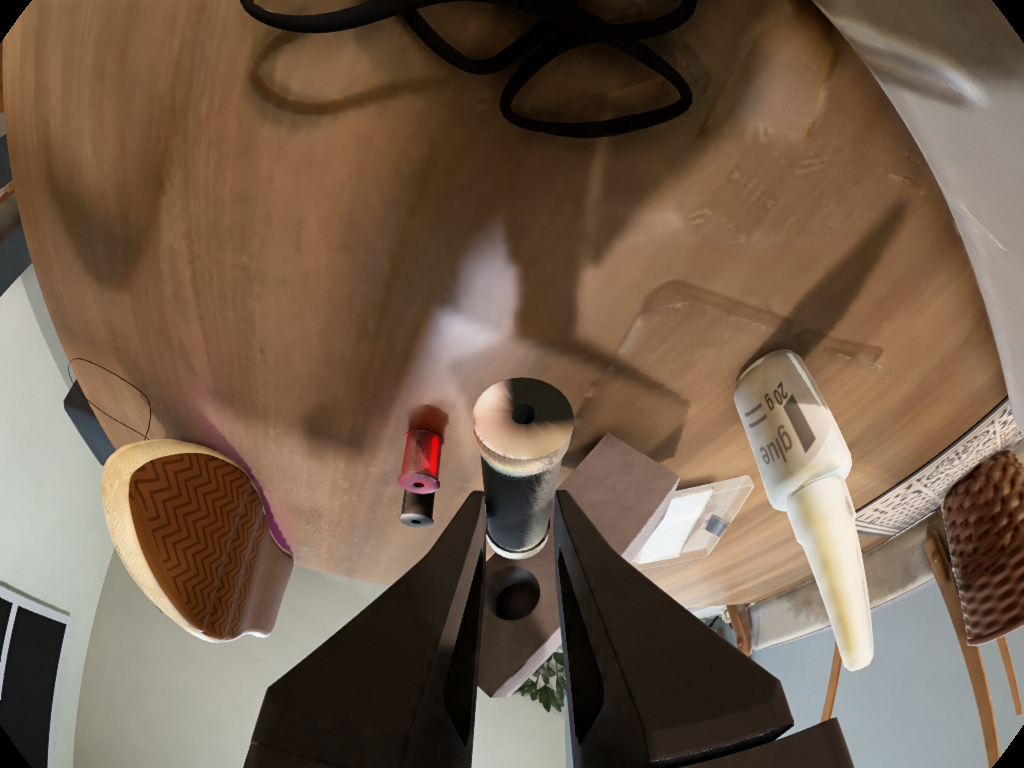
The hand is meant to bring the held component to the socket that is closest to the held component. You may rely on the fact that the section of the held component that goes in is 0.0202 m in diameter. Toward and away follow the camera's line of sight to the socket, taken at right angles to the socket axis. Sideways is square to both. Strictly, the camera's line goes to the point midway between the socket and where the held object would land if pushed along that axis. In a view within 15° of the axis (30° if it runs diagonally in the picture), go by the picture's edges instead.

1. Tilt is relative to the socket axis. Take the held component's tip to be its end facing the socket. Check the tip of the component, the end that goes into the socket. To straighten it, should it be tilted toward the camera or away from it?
Toward the camera
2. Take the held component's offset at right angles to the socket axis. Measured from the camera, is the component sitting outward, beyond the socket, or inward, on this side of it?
Outward
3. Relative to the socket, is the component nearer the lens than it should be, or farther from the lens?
Farther
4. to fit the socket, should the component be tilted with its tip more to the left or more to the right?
right
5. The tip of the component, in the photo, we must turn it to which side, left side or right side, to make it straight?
right
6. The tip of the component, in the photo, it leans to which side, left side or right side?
left
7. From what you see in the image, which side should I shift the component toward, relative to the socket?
The left
